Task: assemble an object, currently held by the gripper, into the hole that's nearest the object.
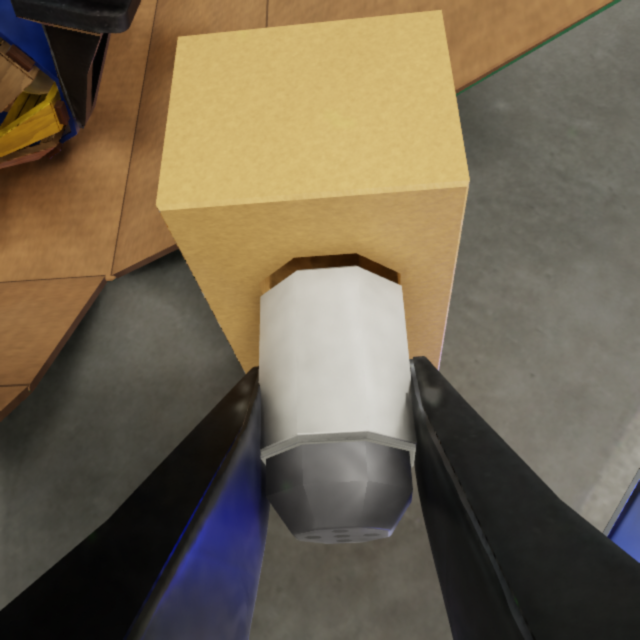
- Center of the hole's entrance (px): (331, 293)
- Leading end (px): (332, 302)
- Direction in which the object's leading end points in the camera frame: [-0.03, -0.88, 0.47]
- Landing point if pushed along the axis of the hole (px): (332, 288)
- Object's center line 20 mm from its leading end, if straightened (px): (336, 418)

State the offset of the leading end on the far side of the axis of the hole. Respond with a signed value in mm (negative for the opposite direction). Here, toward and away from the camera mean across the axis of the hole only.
-1.5

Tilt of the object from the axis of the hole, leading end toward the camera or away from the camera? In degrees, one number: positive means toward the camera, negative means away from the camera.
-0.1

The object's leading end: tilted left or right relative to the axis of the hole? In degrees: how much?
Left, 0.5°
